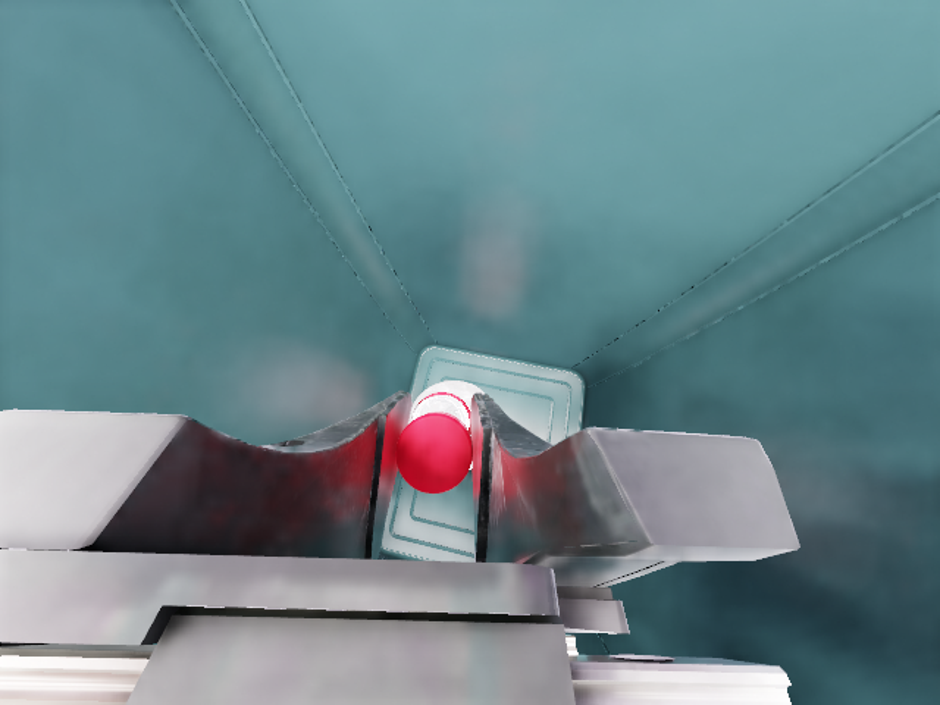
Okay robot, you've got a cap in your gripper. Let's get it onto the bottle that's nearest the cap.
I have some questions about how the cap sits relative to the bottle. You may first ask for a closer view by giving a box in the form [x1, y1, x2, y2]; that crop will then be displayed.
[310, 340, 510, 540]
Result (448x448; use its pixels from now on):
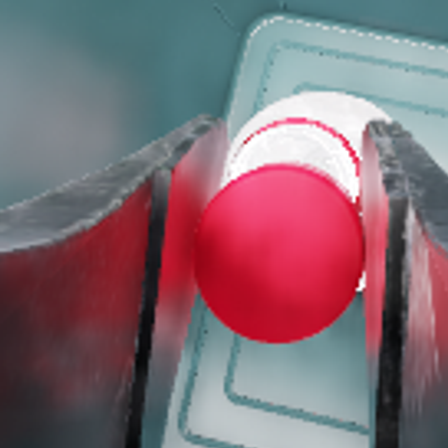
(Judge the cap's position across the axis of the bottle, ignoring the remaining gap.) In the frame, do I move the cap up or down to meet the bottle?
up
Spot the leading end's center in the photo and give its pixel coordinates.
(285, 241)
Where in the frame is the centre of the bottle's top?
(286, 184)
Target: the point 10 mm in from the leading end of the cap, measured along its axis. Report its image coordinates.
(280, 250)
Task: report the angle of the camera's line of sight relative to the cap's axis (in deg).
10
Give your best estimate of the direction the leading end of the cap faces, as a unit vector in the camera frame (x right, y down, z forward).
[-0.01, 0.17, 0.99]
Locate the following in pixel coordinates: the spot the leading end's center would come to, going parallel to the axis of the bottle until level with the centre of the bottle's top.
(288, 240)
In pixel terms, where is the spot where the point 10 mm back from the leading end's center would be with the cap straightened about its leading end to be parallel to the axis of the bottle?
(277, 244)
